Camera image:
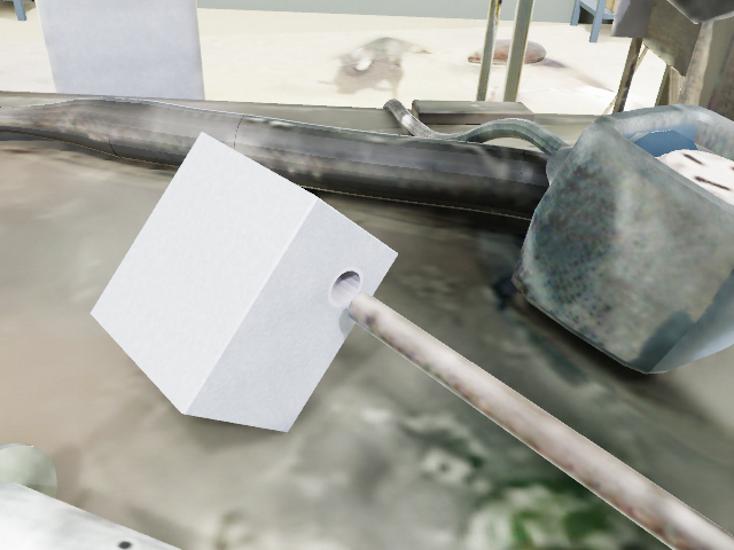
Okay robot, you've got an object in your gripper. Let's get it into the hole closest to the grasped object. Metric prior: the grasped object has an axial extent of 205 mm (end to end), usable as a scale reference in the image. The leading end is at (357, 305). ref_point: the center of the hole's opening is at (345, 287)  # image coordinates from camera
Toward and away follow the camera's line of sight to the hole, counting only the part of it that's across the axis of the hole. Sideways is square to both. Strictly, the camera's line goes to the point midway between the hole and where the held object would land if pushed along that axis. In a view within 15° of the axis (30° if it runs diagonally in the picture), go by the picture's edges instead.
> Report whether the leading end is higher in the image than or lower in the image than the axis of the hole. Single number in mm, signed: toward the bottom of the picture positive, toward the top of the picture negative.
+2.0
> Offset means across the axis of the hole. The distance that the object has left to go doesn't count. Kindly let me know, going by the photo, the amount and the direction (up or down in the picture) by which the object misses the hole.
Down, 2.0 mm
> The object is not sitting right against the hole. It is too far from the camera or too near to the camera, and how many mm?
Too near to the camera, by 3.7 mm.
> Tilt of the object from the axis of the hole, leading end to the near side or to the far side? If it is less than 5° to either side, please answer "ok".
ok
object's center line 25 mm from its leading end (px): (437, 359)
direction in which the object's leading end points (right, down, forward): [-0.68, -0.44, 0.59]
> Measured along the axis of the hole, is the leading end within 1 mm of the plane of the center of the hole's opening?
no
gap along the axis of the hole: 8.5 mm
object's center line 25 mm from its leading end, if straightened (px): (437, 359)
